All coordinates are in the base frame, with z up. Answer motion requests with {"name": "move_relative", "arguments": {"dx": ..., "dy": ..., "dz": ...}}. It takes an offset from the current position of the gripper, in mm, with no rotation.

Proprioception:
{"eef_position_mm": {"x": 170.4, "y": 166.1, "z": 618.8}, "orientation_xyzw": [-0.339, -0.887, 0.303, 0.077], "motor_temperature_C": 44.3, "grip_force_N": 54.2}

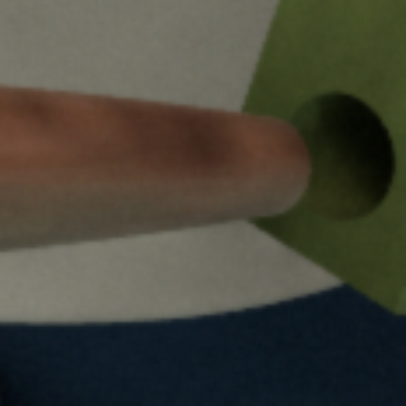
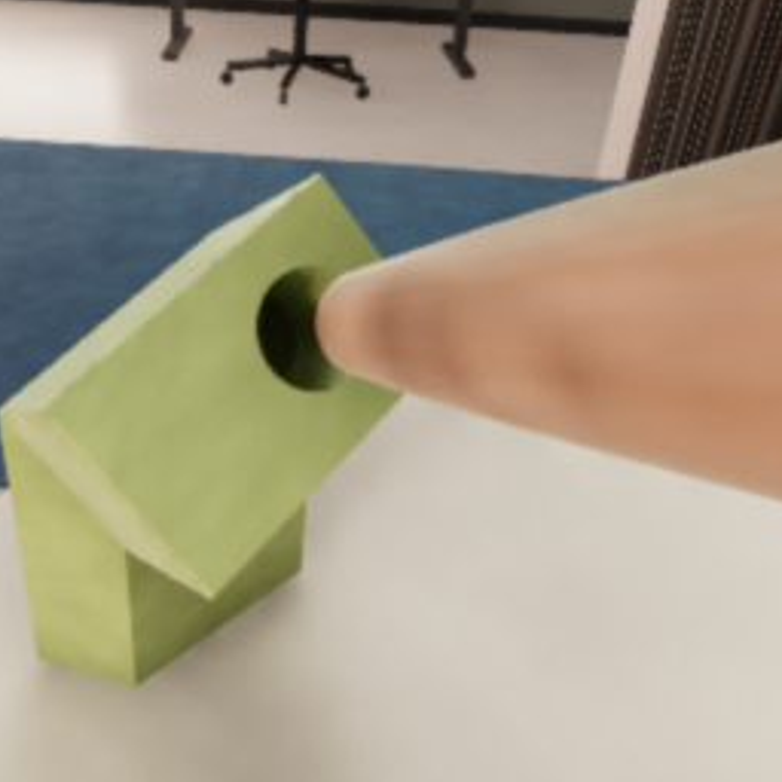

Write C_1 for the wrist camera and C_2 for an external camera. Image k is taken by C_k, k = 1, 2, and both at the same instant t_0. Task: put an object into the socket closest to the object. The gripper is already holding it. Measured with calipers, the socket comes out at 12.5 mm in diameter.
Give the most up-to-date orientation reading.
[-0.339, -0.887, 0.303, 0.077]
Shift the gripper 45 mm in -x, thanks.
{"name": "move_relative", "arguments": {"dx": -45.0, "dy": 0.0, "dz": 0.0}}
